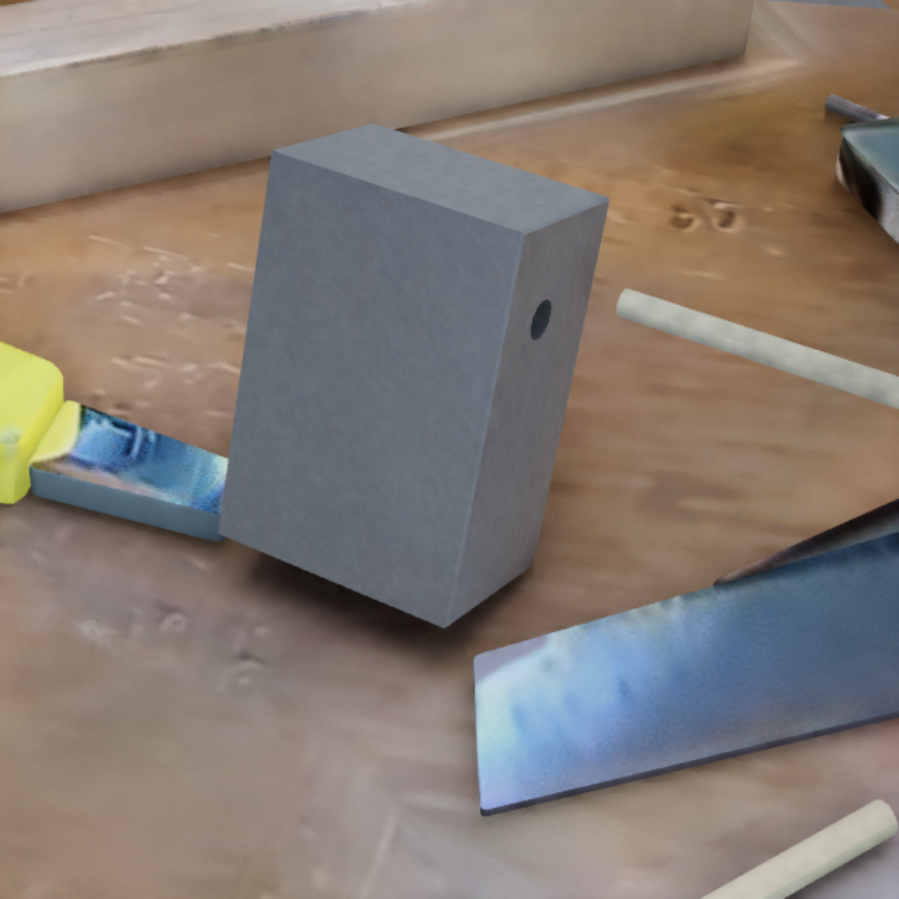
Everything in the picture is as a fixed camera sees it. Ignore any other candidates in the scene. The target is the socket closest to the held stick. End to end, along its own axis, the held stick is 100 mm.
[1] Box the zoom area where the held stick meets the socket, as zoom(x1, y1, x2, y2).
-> zoom(480, 100, 850, 470)
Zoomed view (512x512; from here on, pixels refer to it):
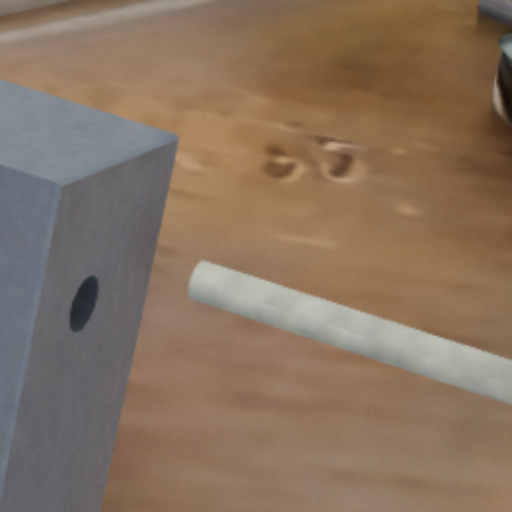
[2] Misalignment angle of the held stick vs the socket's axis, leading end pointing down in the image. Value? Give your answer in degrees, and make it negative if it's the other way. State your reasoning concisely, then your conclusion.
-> Leading end at (197, 279)
30 mm back along its center line: (432, 356)
If it were straight, that would be at (431, 357)
The difference has a component of 1.5 px up in the image
At about 8.75 px/mm, that's 1.5 / 8.75 = 0.2 mm
Its rear end leans asin(0.2 / 30) = 0° that way
=> 0
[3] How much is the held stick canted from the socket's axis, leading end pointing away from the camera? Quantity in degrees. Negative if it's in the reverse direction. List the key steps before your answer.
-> Leading end at (197, 279)
30 mm back along its center line: (432, 356)
If it were straight, that would be at (431, 357)
The difference has a component of 0.0 px away from the camera
At about 2.23 px/mm, that's 0.0 / 2.23 = 0.0 mm
Its rear end leans asin(0.0 / 30) = 0° that way
=> 0
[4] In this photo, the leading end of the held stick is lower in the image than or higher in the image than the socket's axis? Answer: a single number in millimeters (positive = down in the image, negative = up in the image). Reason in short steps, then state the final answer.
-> Leading end at (197, 279), socket at (84, 303)
Gap along the axis ≈ 12.8 mm
Pushed straight in, it lands at (101, 247)
Its miss has a component of 58.8 px up in the image
Scale that way ≈ 8.3 px/mm
Offset = 58.8 / 8.3 = 7.1 mm
=> -7.1
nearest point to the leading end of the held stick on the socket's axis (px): (178, 336)
